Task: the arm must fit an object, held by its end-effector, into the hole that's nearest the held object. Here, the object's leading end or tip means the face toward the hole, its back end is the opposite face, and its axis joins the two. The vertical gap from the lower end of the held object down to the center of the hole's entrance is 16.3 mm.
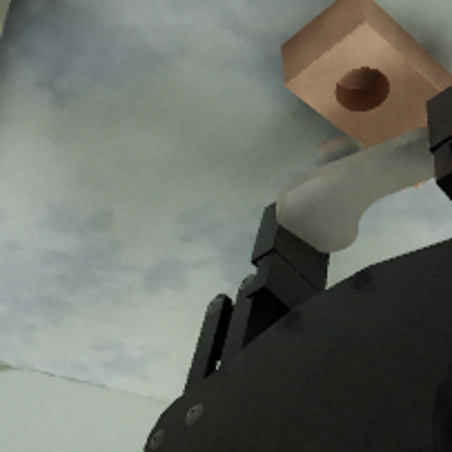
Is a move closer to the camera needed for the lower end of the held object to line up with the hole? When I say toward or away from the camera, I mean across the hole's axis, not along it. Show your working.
Leading end at x=338, y=148, hole at x=362, y=90
Gap along the axis ≈ 16.3 mm
Pushed straight in, it lands at x=331, y=105
Its miss has a component of 8.8 px farther from the camera
Scale that way ≈ 3.06 px/mm
Offset = 8.8 / 3.06 = 2.9 mm
Answer: yes

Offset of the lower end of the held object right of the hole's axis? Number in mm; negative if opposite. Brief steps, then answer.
Leading end at x=338, y=148, hole at x=362, y=90
Gap along the axis ≈ 16.3 mm
Pushed straight in, it lands at x=331, y=105
Its miss has a component of 33.5 px left
Scale that way ≈ 3.96 px/mm
Offset = 33.5 / 3.96 = 8.5 mm
Answer: -8.5

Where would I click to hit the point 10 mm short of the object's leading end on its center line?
x=343, y=177

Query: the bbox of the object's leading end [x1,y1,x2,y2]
[316, 131, 360, 164]

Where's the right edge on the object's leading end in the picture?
x=360, y=143

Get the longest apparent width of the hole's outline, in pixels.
56

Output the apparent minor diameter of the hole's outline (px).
43

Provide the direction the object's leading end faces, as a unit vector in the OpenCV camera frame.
[-0.16, -0.66, 0.73]

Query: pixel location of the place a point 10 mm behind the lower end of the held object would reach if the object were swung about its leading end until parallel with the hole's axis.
x=343, y=177
